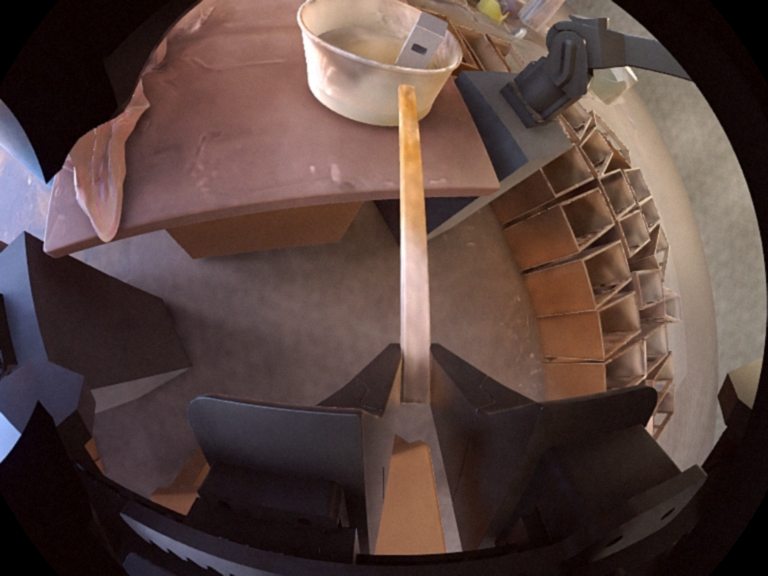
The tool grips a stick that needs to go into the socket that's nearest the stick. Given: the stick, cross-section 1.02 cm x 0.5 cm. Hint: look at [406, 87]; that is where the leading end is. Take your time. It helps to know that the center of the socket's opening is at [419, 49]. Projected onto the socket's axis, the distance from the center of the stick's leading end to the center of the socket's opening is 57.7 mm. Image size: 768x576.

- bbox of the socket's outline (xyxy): [410, 42, 428, 55]
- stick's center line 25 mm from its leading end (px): [407, 107]
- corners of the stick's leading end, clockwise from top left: [400, 82], [415, 86], [412, 92], [397, 88]
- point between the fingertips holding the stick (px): [411, 356]
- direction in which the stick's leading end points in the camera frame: [0.02, -0.93, 0.37]
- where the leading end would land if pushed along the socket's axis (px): [419, 49]
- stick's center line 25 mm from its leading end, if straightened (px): [399, 109]
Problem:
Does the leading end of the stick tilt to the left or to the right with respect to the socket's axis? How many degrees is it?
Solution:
left, 10°
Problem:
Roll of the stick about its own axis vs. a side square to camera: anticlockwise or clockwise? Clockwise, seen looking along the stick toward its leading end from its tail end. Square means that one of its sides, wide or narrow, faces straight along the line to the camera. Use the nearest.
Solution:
clockwise
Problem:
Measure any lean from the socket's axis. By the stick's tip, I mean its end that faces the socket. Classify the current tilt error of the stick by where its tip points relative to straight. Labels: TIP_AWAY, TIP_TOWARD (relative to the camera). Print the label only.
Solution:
TIP_AWAY
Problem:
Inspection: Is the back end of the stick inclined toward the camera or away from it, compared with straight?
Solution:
The back end is inclined 8° toward the camera.
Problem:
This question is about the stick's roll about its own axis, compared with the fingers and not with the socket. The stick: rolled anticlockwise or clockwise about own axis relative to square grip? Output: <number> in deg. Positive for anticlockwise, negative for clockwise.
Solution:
-18
